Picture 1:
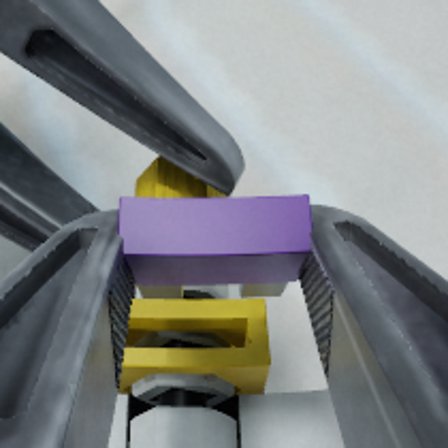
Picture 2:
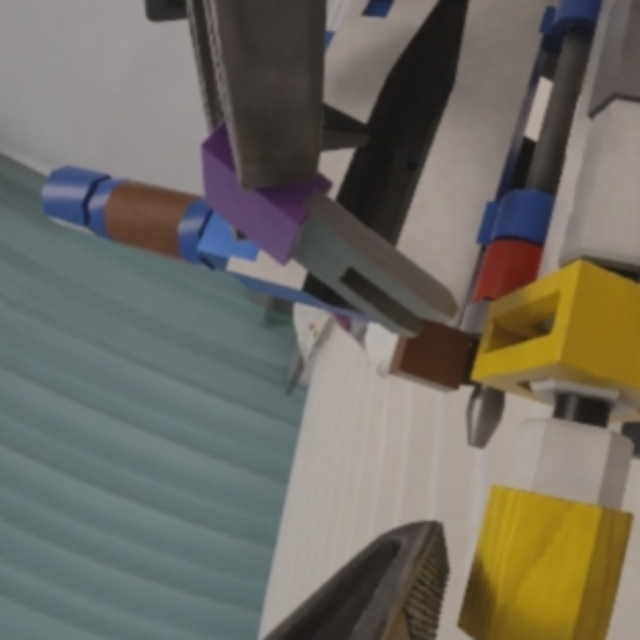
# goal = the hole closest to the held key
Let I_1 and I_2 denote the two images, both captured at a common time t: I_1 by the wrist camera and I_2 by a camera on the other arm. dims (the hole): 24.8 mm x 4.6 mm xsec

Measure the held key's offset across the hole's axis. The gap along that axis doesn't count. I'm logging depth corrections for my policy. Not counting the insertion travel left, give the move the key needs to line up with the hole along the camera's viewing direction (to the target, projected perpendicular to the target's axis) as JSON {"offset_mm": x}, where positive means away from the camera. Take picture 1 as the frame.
{"offset_mm": -3.4}
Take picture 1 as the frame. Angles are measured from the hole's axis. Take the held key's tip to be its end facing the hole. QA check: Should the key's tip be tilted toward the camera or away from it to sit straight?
The tip should be tilted 16° toward the camera.
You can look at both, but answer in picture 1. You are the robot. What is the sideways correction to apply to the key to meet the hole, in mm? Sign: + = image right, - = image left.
-5.2 mm
